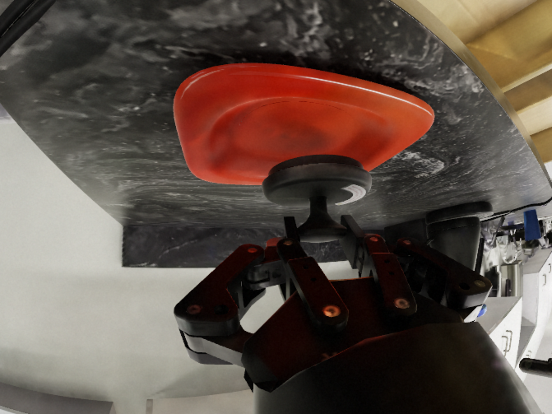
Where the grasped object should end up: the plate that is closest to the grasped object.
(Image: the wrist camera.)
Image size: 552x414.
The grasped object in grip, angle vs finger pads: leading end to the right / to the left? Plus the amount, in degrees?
0 degrees
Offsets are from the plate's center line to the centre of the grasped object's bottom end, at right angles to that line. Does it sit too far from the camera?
Yes.
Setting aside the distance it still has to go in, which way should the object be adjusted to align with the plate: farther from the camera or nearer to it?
Nearer
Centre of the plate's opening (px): (296, 154)
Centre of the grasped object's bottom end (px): (316, 174)
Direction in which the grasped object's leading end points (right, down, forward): [-0.03, -0.98, 0.20]
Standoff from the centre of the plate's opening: 11 mm
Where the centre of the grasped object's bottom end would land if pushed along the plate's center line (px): (314, 159)
